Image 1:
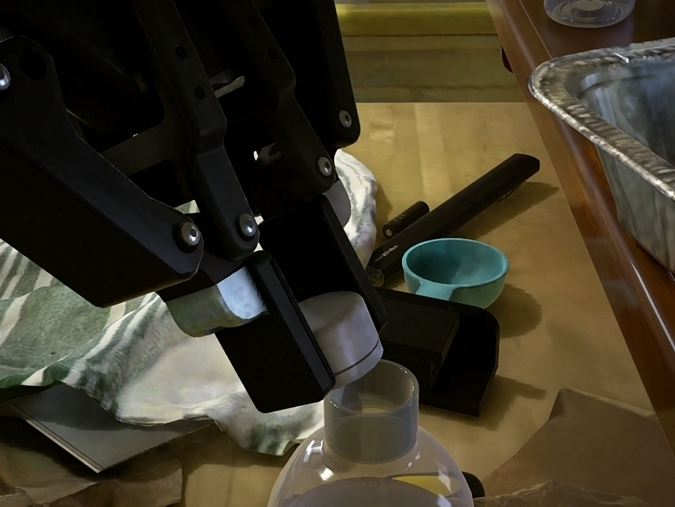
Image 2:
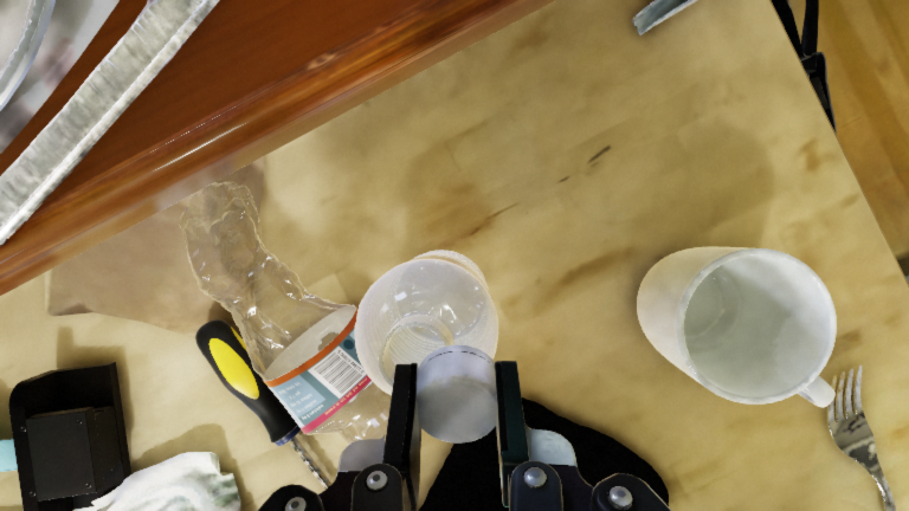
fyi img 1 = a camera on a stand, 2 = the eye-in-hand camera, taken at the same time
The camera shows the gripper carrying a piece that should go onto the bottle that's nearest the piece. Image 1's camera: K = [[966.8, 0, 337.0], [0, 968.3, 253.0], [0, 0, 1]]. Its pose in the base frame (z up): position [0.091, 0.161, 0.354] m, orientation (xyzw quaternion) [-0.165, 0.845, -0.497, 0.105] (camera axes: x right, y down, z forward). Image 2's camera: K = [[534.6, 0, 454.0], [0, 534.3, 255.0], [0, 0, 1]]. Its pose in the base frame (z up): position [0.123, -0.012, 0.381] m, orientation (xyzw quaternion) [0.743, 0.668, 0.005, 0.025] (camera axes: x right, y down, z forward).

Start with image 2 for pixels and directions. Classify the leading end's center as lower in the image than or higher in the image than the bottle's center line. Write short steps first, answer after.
Leading end at [458, 378], bottle at [415, 358]
Gap along the axis ≈ 14.6 mm
Pushed straight on, it lands at [459, 367]
Its miss has a component of 7.9 px down in the image
Scale that way ≈ 2.86 px/mm
Offset = 7.9 / 2.86 = 2.8 mm
Answer: Lower
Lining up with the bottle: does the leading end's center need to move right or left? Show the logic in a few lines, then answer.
Leading end at [458, 378], bottle at [415, 358]
Gap along the axis ≈ 14.6 mm
Pushed straight on, it lands at [459, 367]
Its miss has a component of 43.9 px right
Scale that way ≈ 2.89 px/mm
Offset = 43.9 / 2.89 = 15.2 mm
Answer: Left
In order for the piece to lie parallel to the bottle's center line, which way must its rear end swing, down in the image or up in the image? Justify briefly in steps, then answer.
Leading end at [458, 378]
10 mm back along its center line: [457, 399]
If it were straight, that would be at [457, 387]
The difference has a component of 12.5 px down in the image
At about 3.29 px/mm, that's 12.5 / 3.29 = 3.8 mm
Its rear end leans asin(3.8 / 10) = 22° that way, so its leading end points up in the image
Answer: Up
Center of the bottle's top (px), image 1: [371, 385]
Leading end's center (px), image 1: [334, 367]
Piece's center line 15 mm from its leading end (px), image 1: [312, 314]
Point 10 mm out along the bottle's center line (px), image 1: [371, 354]
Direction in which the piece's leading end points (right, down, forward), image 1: [0.34, 0.90, 0.28]
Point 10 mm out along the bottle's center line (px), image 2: [412, 366]
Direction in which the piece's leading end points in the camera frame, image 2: [0.03, -0.42, 0.91]
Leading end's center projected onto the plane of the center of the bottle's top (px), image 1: [334, 414]
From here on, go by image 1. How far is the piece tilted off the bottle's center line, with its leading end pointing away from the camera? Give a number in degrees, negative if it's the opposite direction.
-11
